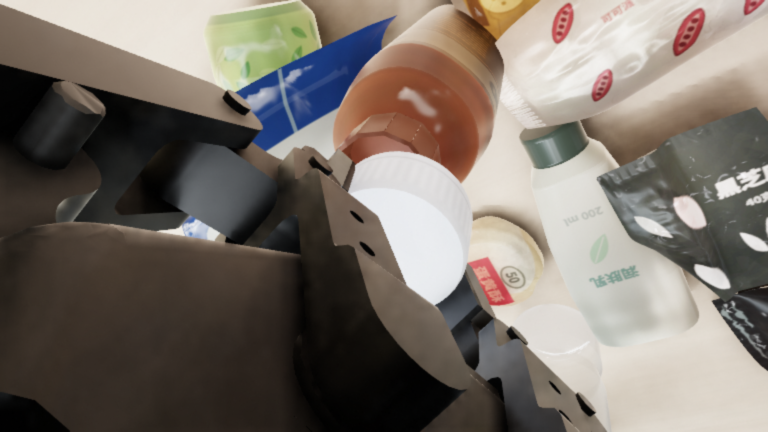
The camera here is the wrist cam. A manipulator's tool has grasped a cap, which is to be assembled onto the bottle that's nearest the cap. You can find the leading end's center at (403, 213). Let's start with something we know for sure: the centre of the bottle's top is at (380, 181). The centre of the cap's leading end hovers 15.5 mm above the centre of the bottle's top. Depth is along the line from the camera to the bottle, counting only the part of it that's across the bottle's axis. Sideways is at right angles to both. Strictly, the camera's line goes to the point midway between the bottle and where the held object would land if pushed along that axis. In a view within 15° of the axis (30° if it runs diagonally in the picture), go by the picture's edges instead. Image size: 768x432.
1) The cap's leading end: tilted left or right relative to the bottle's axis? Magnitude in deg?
Left, 2 degrees
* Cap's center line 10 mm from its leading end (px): (396, 232)
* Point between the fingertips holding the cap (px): (381, 239)
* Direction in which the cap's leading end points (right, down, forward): [0.21, -0.49, 0.84]
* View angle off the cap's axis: 31 degrees
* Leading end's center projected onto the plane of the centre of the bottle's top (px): (414, 188)
